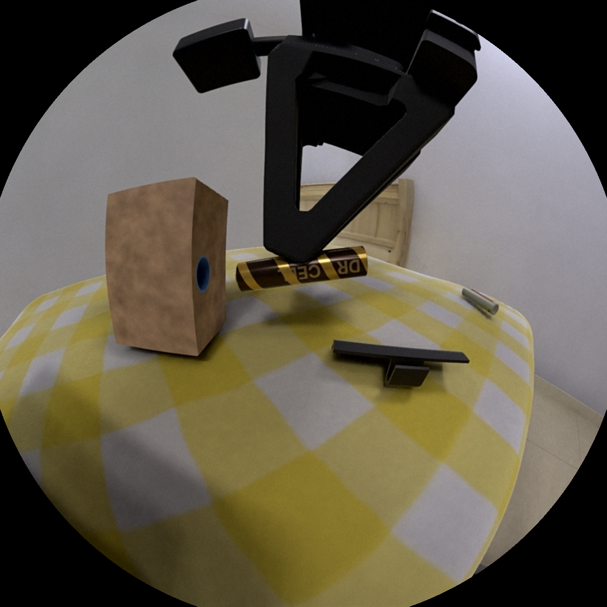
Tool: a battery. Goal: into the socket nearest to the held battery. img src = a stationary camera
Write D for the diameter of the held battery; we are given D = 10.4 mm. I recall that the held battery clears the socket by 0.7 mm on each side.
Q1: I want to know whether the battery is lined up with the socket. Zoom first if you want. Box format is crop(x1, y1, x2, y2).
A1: crop(180, 180, 360, 360)
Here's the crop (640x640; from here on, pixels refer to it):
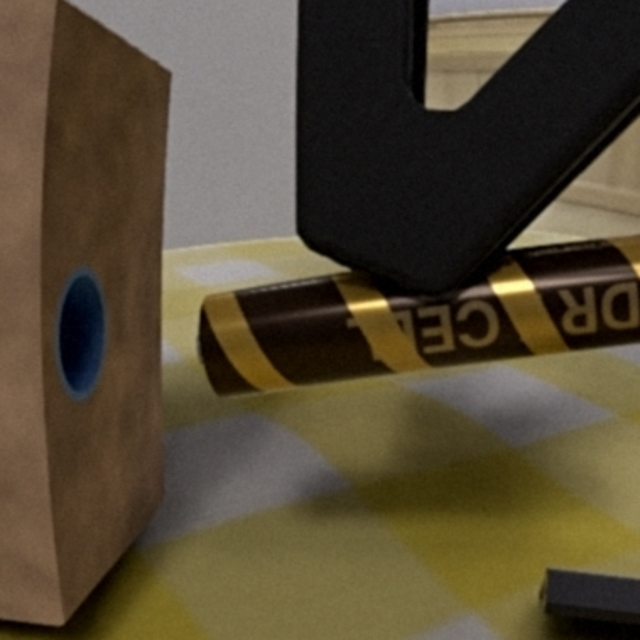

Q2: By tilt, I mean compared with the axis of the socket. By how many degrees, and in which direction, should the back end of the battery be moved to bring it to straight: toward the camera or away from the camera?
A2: 5.7°, away from the camera

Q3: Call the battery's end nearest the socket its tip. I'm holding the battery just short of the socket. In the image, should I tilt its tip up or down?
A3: Up

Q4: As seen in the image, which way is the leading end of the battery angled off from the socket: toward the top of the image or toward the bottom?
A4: bottom
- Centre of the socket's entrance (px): (82, 333)
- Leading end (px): (202, 349)
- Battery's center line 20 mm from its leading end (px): (403, 318)
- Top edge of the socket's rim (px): (85, 274)
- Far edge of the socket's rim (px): (103, 334)
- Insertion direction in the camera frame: [-1.00, -0.05, -0.06]
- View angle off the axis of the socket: 67.1 degrees
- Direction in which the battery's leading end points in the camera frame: [-0.99, 0.13, 0.06]
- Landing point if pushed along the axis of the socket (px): (86, 346)
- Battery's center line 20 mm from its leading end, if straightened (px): (405, 357)
